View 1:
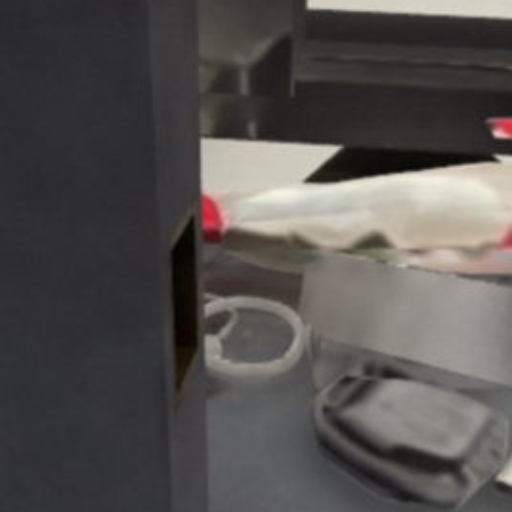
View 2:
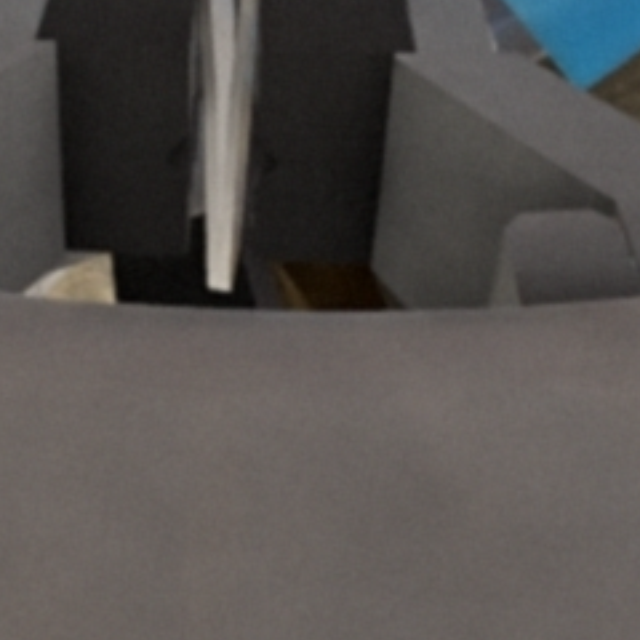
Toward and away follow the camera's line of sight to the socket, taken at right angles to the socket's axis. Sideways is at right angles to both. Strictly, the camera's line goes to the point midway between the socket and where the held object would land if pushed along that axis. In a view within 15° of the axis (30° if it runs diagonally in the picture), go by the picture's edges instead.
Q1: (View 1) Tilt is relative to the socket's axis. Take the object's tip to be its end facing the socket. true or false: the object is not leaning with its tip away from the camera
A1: false
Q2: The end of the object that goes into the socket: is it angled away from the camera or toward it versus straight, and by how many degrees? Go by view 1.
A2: Away from the camera, 22°
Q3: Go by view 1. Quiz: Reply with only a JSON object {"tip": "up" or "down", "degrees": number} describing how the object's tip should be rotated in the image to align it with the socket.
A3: {"tip": "down", "degrees": 8}
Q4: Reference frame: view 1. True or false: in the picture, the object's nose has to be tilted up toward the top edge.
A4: False
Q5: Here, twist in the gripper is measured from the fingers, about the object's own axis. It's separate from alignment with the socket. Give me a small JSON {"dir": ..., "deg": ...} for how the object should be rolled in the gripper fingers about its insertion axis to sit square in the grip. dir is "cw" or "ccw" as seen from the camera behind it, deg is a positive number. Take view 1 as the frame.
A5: {"dir": "ccw", "deg": 7}
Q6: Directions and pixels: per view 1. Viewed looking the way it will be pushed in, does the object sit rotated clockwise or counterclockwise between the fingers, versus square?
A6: clockwise
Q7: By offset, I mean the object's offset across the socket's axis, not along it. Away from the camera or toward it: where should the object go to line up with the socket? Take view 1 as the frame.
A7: Toward it
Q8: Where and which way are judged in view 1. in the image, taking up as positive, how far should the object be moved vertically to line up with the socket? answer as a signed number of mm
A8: -2.2 mm
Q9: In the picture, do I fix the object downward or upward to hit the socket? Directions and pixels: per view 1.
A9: Fix it downward in the picture.
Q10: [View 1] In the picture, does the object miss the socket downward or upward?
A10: It misses upward in the picture.
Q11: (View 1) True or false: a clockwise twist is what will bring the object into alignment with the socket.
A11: False
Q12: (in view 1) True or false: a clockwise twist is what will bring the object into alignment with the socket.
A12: False
